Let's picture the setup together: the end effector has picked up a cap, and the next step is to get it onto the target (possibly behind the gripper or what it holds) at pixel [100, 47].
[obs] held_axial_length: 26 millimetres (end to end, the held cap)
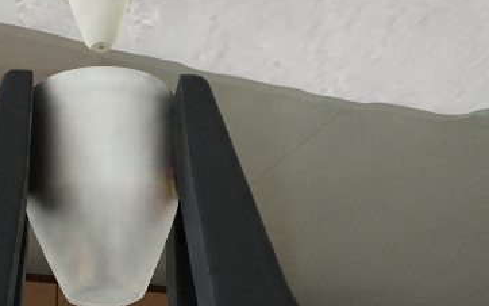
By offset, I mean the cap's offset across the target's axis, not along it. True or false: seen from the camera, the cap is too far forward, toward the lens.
True
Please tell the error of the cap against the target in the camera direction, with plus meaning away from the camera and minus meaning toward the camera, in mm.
-2.4 mm
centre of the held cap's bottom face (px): (99, 102)
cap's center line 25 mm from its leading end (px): (105, 293)
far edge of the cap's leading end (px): (100, 135)
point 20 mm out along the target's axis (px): (101, 182)
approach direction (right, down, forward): [-0.07, -0.84, 0.53]
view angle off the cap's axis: 62.3 degrees
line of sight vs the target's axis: 58.3 degrees
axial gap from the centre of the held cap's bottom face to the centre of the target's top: 9.8 mm
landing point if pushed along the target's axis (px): (99, 38)
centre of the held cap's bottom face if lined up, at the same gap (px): (101, 111)
